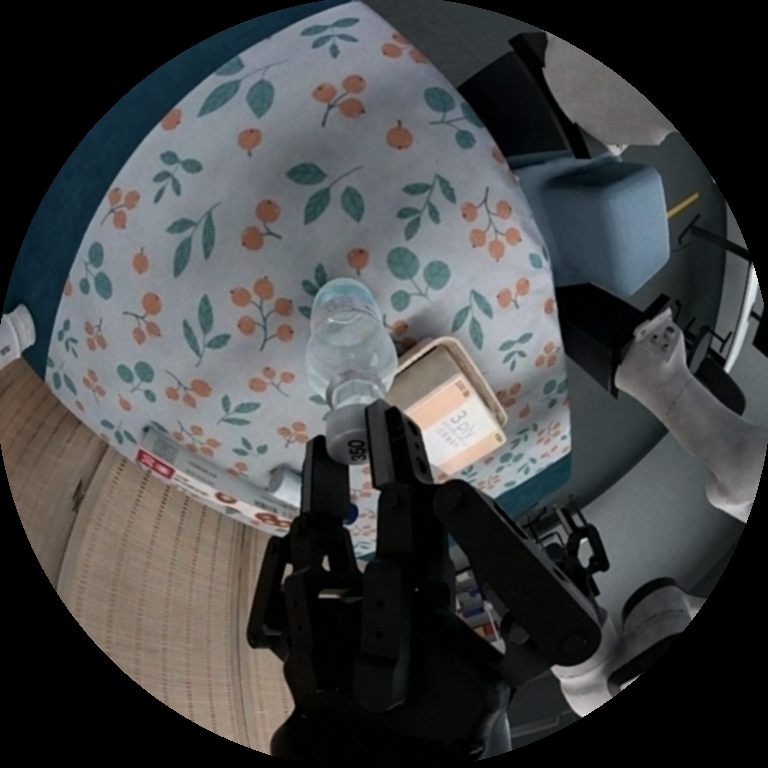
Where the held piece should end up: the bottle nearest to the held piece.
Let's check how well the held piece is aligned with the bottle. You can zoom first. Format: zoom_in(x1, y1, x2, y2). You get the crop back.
zoom_in(280, 370, 400, 490)
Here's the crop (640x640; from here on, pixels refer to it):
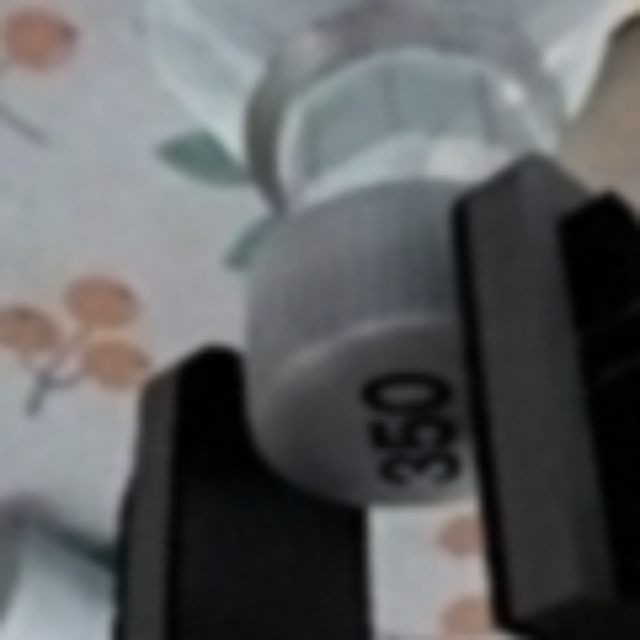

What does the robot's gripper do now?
Swing the held piece's rear end 8° to the near side, pivoting on its leading end. Shift the held piece 1.8 mm right. Then push it straight on.
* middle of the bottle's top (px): (422, 235)
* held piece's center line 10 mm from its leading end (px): (423, 382)
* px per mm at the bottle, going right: 10.9
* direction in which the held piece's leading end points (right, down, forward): [-0.17, -0.69, 0.70]
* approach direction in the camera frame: [-0.18, -0.58, 0.79]
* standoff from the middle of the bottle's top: 6.4 mm
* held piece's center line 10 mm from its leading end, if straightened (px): (423, 372)
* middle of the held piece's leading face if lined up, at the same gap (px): (430, 284)
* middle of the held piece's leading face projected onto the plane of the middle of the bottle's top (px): (403, 240)
